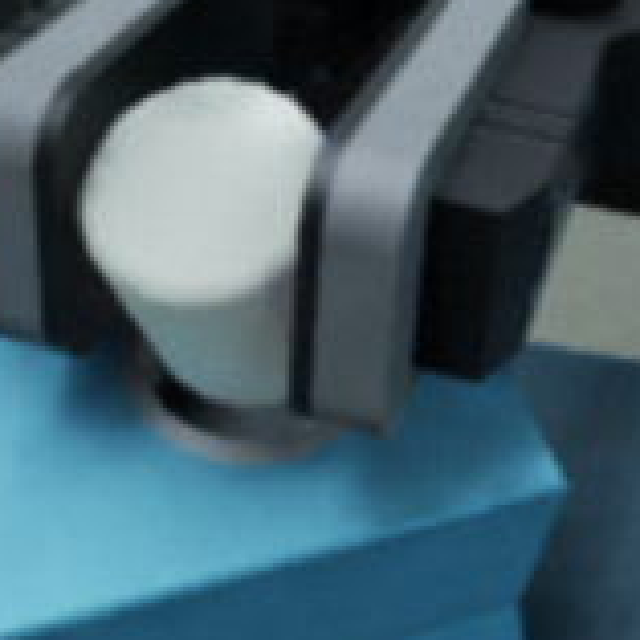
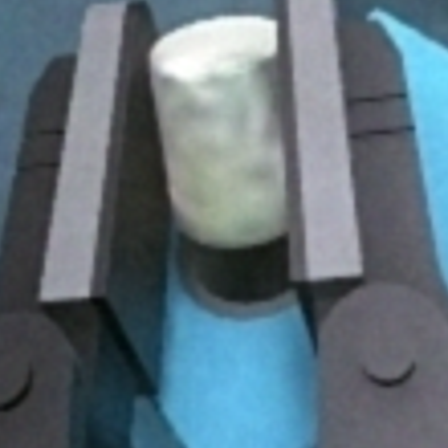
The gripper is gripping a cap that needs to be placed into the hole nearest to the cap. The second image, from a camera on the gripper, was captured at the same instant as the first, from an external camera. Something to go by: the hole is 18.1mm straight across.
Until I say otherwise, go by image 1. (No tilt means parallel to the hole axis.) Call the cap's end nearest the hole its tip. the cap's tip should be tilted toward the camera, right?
yes

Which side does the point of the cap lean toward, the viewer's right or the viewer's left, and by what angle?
The viewer's right, 13°
